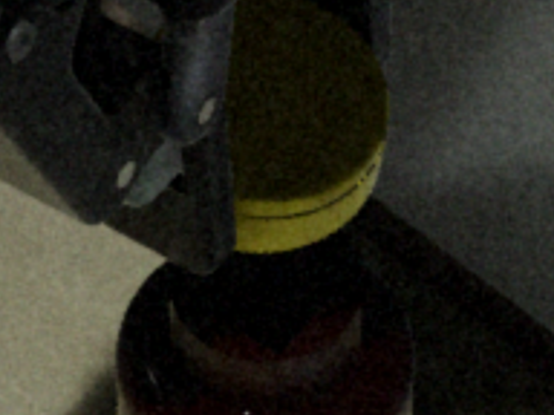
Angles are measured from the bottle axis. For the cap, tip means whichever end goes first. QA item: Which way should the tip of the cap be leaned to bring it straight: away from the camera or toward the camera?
The tip should be leaned 6° toward the camera.
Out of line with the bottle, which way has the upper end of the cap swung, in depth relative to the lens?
Toward the lens
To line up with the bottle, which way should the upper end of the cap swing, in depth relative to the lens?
Away from the lens
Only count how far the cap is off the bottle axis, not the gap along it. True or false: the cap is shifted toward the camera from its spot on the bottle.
False
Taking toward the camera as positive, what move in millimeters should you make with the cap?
3.1 mm
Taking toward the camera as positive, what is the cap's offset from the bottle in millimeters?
-3.1 mm
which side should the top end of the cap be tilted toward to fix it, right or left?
left
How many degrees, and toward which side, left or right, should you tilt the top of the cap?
6 degrees, left
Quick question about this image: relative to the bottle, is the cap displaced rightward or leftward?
It's displaced leftward.
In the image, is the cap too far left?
Yes
